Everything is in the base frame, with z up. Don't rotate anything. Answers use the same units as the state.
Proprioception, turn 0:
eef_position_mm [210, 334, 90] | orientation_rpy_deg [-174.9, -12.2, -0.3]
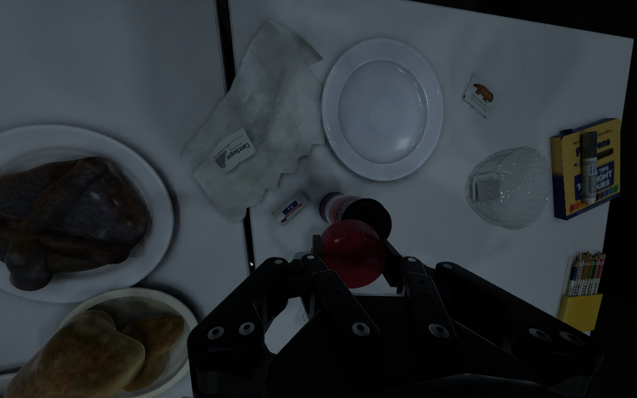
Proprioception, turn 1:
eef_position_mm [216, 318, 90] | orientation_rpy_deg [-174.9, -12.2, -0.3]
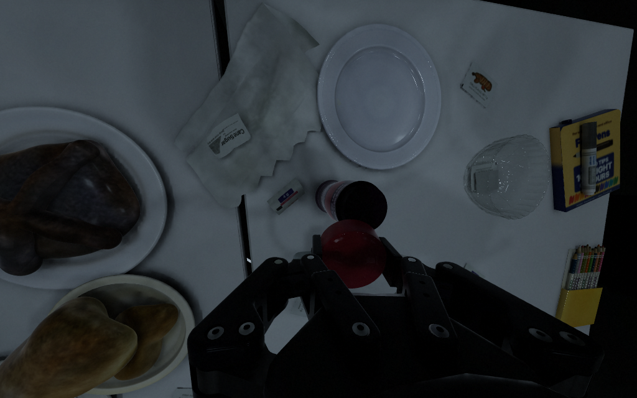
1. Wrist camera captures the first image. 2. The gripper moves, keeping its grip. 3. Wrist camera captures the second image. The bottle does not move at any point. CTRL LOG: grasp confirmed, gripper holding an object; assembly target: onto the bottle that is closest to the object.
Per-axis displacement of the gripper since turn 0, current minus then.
[6, -16, 0]
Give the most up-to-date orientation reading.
[-174.9, -12.2, -0.3]
